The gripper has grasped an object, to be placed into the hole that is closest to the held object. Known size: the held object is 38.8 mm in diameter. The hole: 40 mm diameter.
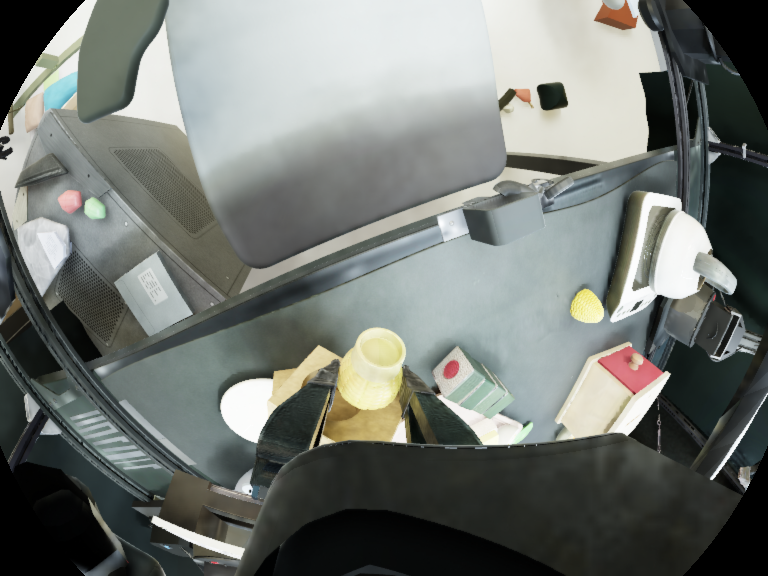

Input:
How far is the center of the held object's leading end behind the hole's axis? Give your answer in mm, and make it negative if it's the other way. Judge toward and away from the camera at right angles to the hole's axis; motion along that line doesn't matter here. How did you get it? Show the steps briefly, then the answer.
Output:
Leading end at [367, 382], hole at [332, 393]
Gap along the axis ≈ 11.0 mm
Pushed straight in, it lands at [363, 392]
Its miss has a component of 10.7 px away from the viewer
Scale that way ≈ 1.27 px/mm
Offset = 10.7 / 1.27 = 8.4 mm
Answer: 8.4
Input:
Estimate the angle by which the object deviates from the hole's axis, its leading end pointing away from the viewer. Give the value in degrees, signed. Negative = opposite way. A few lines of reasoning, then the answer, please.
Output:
If it were straight, the object would be seen about 39° from end-on
It's seen about 30° from end-on
Its tail end leans 39 - 30 = 9° toward the viewer, so its leading end points away from the viewer
Answer: 9
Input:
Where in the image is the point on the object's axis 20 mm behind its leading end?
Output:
[373, 366]
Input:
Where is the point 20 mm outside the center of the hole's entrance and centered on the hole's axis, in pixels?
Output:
[338, 374]
